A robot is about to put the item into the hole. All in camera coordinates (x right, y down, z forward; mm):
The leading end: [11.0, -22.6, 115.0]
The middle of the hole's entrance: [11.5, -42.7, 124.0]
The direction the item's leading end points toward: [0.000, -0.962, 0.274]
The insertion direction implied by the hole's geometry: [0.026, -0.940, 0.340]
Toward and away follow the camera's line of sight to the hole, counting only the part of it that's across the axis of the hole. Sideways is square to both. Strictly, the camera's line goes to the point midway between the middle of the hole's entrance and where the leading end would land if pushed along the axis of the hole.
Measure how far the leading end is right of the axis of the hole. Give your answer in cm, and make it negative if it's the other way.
+0.02
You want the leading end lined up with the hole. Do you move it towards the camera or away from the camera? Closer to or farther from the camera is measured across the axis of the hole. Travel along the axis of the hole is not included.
Away
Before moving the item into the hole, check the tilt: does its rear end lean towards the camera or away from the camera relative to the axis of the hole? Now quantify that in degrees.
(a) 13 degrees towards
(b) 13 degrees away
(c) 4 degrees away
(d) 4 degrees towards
c
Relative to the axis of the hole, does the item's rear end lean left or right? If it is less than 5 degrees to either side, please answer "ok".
ok
